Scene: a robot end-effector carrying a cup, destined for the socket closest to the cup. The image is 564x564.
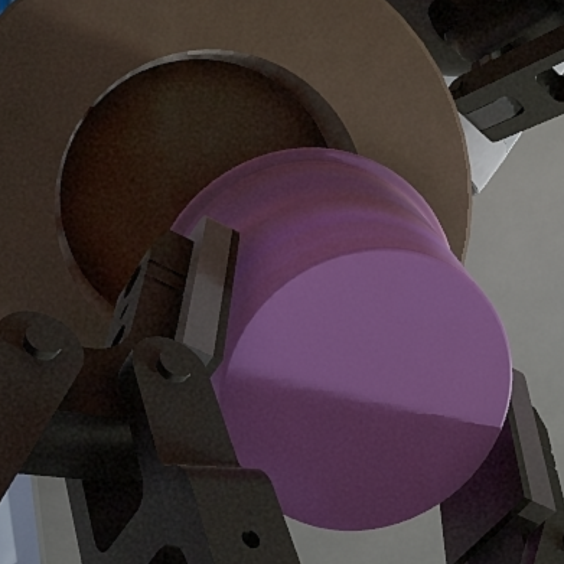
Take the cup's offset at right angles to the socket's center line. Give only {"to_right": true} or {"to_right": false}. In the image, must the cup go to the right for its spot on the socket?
{"to_right": false}
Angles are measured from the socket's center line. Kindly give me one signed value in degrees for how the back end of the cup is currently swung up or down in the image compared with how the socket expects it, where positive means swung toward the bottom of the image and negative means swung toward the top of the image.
+8°
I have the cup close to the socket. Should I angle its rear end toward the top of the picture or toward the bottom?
Top
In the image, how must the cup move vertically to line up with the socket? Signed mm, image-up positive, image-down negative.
+20.0 mm
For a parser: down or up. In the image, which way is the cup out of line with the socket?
down
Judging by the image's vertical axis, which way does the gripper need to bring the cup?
Up
